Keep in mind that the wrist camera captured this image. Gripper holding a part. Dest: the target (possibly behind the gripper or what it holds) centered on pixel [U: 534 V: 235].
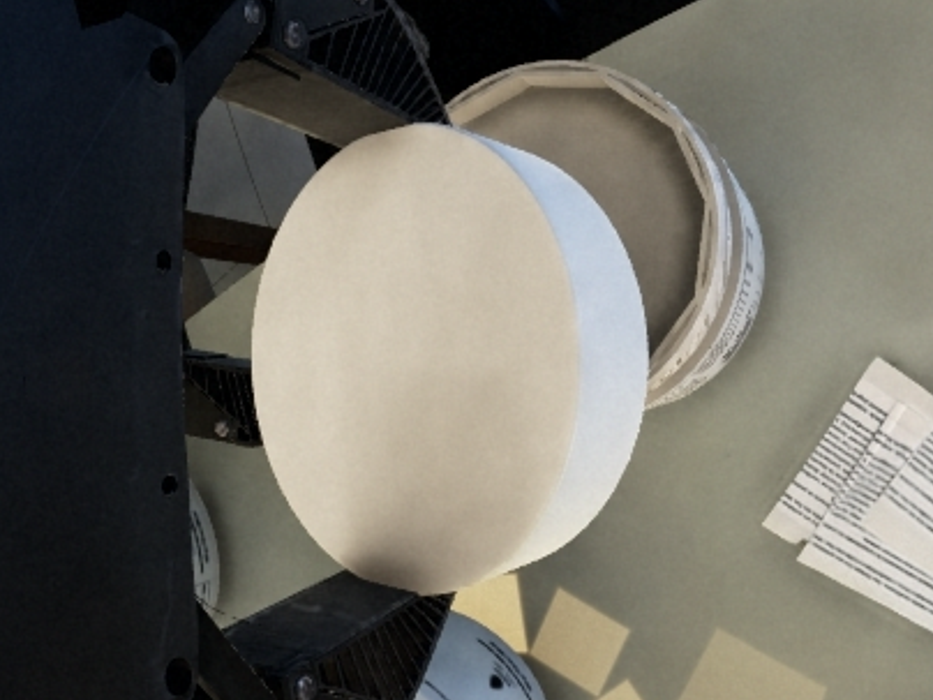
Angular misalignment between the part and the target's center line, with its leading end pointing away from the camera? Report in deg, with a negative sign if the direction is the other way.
-13
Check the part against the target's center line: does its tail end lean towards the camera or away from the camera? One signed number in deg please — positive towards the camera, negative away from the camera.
-13
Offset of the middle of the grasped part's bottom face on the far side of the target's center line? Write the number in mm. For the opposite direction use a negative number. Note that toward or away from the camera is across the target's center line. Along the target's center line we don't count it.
6.9
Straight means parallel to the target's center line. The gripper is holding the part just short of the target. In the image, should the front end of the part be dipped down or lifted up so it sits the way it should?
down
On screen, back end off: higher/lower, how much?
Lower, 2°
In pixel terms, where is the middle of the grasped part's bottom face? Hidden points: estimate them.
(459, 358)
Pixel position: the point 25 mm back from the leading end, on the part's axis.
(384, 359)
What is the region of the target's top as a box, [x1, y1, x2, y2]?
[379, 61, 718, 422]
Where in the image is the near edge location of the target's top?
(717, 260)
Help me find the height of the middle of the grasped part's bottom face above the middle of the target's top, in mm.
17.5 mm
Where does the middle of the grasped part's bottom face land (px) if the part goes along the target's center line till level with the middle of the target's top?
(490, 357)
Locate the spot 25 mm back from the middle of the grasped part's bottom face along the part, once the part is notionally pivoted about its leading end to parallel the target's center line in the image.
(405, 359)
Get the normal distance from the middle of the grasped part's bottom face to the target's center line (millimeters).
33.0 mm
